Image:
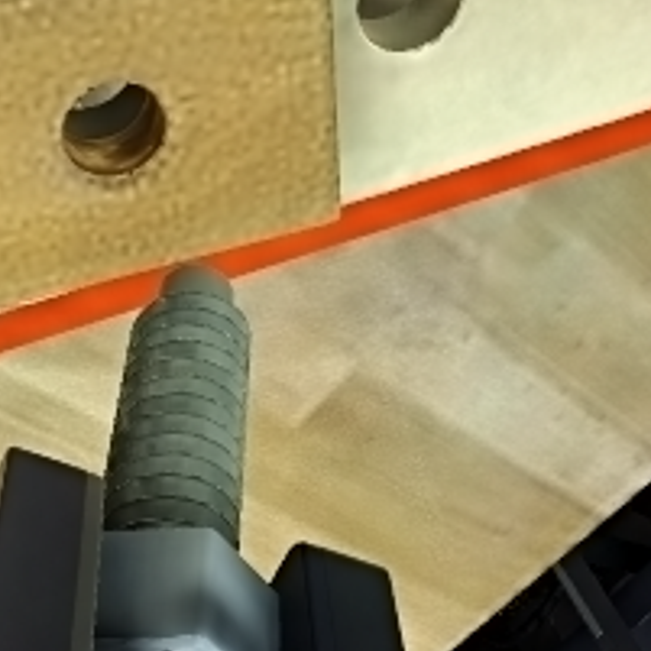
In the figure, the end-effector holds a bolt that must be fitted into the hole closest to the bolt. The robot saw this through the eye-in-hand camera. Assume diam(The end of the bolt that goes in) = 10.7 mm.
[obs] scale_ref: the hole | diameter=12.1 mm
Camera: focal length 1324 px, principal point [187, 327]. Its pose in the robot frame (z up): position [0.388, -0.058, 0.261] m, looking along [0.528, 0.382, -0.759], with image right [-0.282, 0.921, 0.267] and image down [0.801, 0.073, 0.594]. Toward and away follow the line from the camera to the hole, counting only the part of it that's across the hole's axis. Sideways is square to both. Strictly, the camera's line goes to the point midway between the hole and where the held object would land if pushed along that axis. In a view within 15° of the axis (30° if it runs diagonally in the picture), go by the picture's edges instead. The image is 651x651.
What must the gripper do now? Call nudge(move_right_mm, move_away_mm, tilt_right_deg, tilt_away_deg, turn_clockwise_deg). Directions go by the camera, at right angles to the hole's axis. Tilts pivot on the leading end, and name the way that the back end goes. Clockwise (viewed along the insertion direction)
nudge(-0.5, 0.2, 17, 10, 0)
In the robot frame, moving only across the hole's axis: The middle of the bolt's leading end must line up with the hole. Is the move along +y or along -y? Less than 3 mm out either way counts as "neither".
neither
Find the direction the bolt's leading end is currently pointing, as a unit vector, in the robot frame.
[-0.05, 0.34, -0.94]
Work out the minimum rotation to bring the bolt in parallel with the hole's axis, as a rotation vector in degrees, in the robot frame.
[-20, -3, 0]
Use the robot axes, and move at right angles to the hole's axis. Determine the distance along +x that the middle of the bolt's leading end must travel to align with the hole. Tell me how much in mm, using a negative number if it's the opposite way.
0.5
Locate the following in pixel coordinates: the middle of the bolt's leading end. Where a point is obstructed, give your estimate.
[196, 293]
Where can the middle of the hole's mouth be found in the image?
[114, 131]
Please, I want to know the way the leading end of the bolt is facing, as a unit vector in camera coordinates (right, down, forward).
[0.07, -0.57, 0.82]
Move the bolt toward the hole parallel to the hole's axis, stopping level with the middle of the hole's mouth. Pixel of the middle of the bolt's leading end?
[118, 128]
